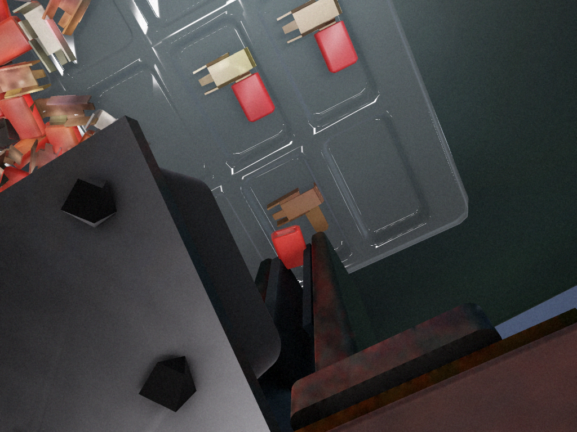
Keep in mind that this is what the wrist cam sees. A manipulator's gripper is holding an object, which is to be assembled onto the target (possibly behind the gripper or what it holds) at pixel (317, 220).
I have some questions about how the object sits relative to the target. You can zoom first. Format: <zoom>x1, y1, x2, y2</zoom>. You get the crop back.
<zoom>210, 160, 360, 310</zoom>
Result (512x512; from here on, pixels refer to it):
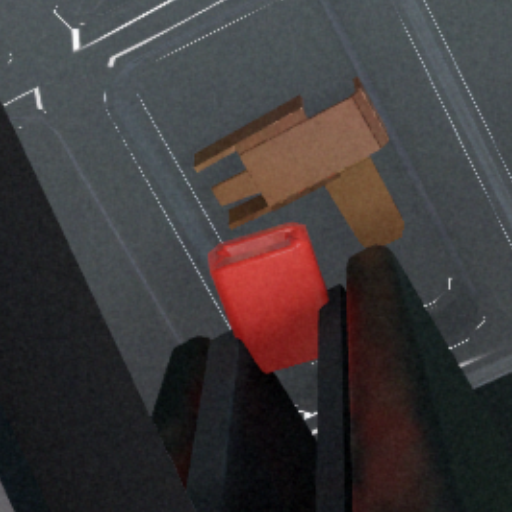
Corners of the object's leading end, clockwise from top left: (206, 244), (302, 215), (339, 323), (246, 351)
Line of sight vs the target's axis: 22 degrees
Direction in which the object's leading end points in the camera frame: [-0.09, -0.51, 0.85]
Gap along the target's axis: 10.2 mm
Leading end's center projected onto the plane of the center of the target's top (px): (269, 236)
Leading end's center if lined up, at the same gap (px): (378, 253)

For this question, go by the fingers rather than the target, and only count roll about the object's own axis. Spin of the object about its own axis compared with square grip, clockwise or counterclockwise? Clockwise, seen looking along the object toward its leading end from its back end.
Clockwise

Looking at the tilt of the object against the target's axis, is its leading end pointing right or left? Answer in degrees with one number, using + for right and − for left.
-2

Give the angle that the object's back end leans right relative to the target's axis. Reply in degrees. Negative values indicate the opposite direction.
2

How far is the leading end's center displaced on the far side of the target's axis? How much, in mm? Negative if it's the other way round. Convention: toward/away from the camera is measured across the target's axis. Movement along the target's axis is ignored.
1.3

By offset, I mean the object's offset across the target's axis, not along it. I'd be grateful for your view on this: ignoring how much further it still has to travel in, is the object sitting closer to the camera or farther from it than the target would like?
farther

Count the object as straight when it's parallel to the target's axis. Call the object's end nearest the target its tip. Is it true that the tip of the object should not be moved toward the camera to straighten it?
Yes

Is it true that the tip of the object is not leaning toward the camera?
No
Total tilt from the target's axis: 11 degrees
